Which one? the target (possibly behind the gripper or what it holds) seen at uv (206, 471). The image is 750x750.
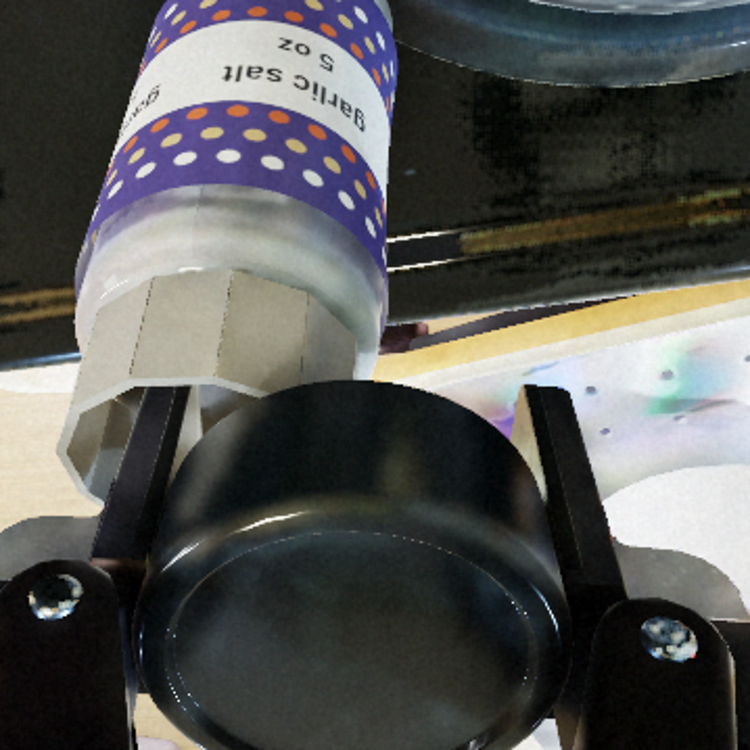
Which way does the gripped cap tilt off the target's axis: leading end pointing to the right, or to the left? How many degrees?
1° right
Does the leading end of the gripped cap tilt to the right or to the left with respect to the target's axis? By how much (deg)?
1° right
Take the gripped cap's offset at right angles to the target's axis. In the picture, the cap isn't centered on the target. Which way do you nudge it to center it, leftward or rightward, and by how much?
Leftward, 19.2 mm
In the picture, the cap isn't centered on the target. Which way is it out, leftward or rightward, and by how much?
Rightward, 19.2 mm
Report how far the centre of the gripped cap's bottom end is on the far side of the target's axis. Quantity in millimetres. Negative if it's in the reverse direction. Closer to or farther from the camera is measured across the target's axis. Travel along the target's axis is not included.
-4.0
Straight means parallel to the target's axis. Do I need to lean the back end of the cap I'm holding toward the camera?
No.
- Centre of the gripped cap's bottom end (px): (355,529)
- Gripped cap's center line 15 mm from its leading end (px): (352,624)
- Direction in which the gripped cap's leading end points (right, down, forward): [0.09, -0.54, 0.84]
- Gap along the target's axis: 8.6 mm
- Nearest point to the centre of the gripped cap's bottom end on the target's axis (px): (197,529)
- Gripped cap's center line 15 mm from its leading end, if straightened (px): (350,648)
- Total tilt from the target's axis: 18°
